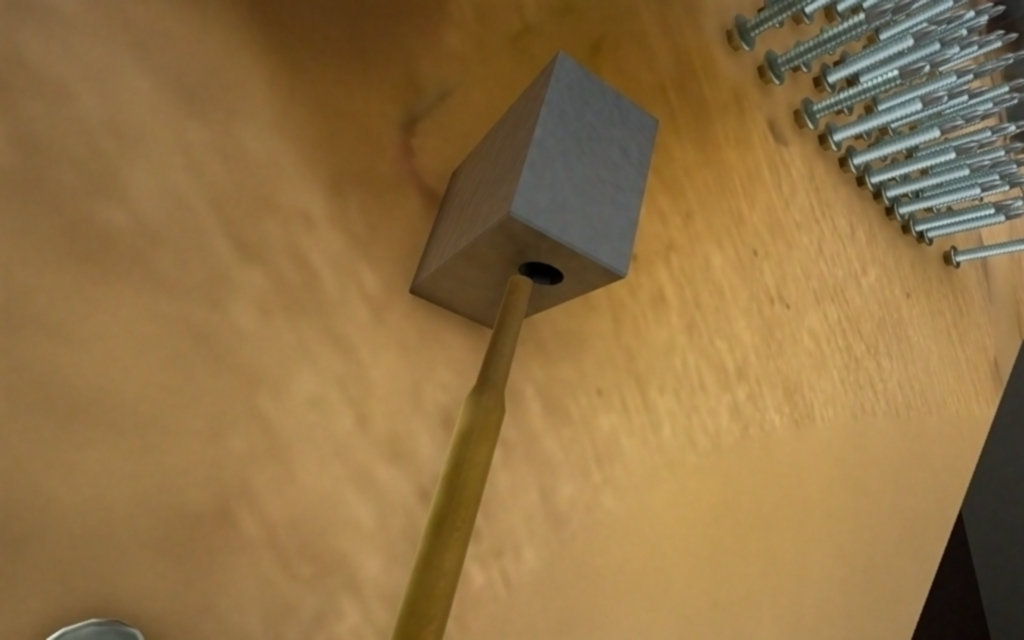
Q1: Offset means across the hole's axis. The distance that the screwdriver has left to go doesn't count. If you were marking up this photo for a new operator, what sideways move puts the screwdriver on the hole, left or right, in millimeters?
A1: Right, 2.6 mm
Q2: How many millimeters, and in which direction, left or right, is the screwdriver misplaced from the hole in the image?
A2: 2.6 mm, left
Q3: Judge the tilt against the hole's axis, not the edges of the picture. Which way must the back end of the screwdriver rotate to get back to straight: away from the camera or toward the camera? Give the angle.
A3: Toward the camera, 5°
